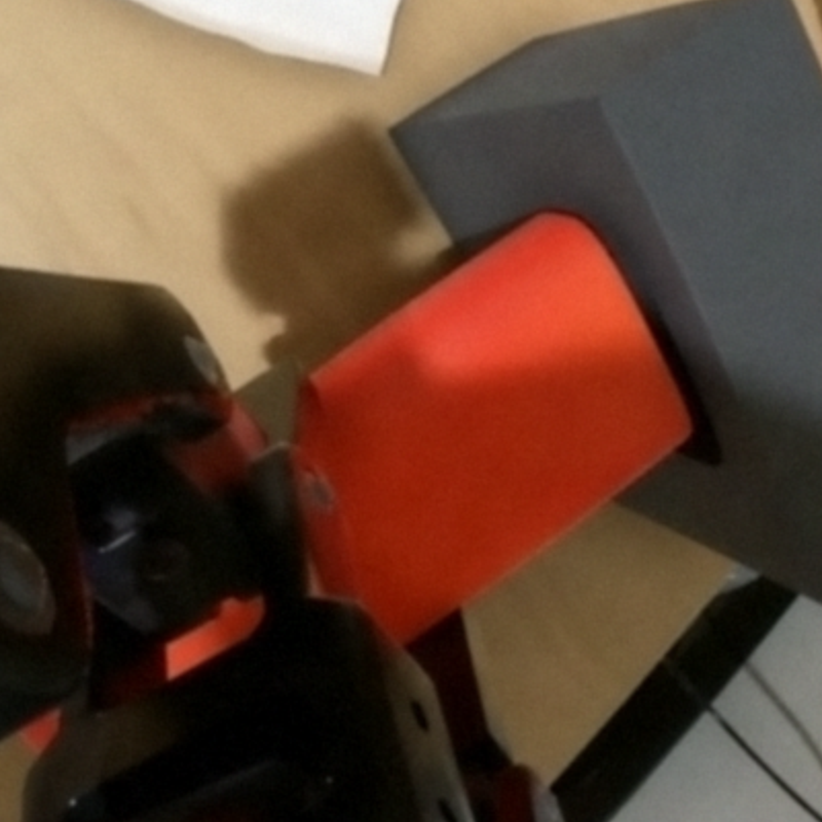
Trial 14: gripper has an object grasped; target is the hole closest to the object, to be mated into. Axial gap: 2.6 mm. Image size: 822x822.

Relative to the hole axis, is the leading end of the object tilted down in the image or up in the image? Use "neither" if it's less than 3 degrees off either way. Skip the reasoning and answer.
neither

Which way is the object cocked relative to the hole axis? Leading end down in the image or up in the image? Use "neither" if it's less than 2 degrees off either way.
neither

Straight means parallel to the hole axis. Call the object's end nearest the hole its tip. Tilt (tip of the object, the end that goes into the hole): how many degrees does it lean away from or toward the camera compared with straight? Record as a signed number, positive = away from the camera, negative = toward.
-4°

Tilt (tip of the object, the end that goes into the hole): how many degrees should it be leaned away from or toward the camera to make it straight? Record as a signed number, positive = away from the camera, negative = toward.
4°

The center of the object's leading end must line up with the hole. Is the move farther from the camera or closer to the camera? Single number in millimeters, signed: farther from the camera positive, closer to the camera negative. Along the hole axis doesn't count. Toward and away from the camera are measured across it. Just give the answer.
5.7

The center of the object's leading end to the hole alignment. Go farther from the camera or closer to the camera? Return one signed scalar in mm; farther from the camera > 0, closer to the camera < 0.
5.7
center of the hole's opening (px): (645, 358)
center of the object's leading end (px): (618, 324)
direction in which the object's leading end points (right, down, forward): [0.80, -0.59, 0.11]
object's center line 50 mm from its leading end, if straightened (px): (360, 525)
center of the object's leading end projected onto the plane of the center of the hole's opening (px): (630, 315)
